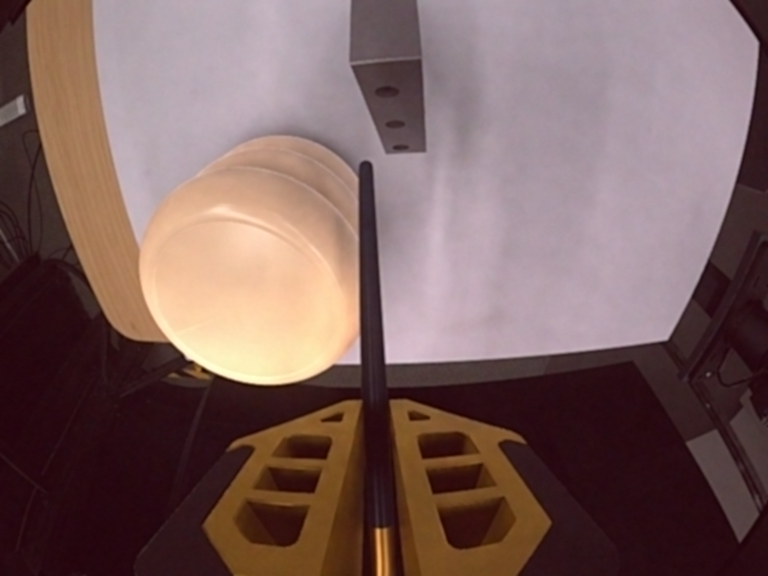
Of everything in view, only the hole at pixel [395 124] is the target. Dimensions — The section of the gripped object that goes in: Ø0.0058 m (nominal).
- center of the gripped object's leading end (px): [365, 161]
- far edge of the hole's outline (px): [394, 128]
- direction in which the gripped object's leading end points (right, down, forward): [-0.04, -0.99, 0.11]
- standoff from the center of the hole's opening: 13.4 mm
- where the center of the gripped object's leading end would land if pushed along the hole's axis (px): [365, 121]
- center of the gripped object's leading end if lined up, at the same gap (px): [396, 163]

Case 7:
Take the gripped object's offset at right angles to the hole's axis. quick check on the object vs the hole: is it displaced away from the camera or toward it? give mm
toward the camera, 2.8 mm

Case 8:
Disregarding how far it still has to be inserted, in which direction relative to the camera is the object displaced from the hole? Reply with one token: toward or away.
toward

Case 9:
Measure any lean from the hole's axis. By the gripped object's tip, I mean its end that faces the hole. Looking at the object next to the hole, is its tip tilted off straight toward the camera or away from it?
Its tip is tilted off away from the camera.

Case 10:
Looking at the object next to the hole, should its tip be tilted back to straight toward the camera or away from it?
Its tip should be tilted back toward the camera.

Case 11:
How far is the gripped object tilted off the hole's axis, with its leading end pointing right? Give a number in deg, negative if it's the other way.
-1.2

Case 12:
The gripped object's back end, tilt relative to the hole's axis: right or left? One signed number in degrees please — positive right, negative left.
+1.2
